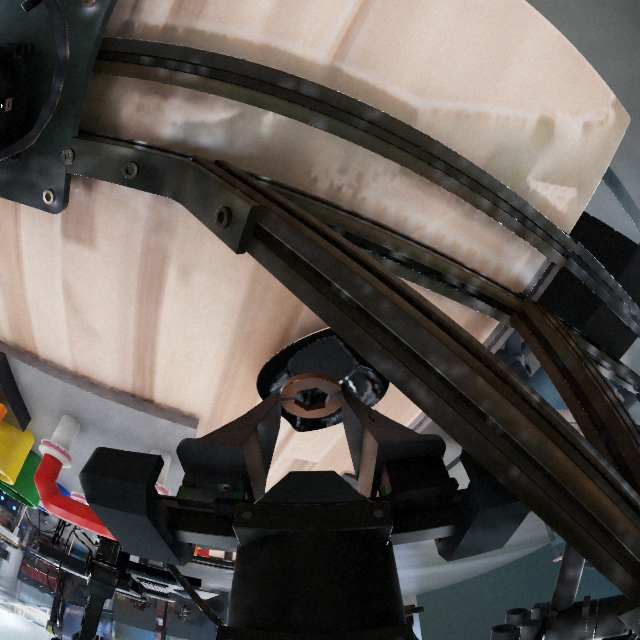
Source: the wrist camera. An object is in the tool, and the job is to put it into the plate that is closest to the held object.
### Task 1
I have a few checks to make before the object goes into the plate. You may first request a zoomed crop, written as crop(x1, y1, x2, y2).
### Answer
crop(180, 240, 450, 510)
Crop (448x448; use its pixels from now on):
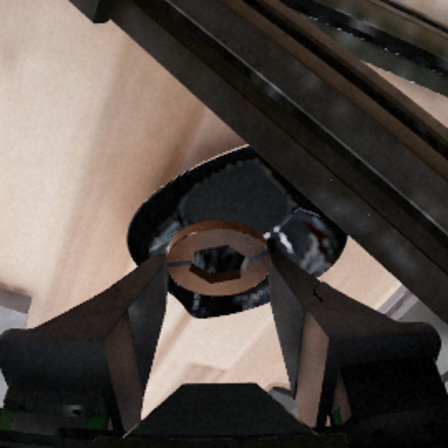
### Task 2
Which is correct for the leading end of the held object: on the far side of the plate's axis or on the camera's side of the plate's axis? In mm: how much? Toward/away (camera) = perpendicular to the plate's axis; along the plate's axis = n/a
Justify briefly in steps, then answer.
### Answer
Leading end at (218, 255), plate at (237, 244)
Gap along the axis ≈ 22.5 mm
Pushed straight in, it lands at (218, 211)
Its miss has a component of 33.4 px towards the camera
Scale that way ≈ 1.73 px/mm
Offset = 33.4 / 1.73 = 19.3 mm
Answer: 19.3 mm to the camera's side
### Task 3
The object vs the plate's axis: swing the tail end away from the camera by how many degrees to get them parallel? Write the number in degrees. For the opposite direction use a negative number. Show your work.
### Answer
Leading end at (218, 255)
10 mm back along its center line: (218, 276)
If it were straight, that would be at (218, 276)
The difference has a component of 0.1 px away from the camera
At about 1.8 px/mm, that's 0.1 / 1.8 = 0.1 mm
Its tail end leans asin(0.1 / 10) = 1° that way, so its leading end points towards the camera
Answer: -1
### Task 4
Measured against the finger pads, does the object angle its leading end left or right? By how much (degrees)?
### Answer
Hard to tell from this view: probably between 15° left and 13° right. I'd look again from closer, or from another side.
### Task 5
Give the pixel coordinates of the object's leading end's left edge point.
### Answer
(166, 256)
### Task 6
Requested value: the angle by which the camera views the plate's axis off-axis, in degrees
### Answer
48
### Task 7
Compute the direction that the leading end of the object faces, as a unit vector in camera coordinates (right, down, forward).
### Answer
[-0.03, -0.59, 0.81]
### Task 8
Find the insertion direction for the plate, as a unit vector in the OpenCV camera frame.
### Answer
[-0.03, -0.59, 0.81]
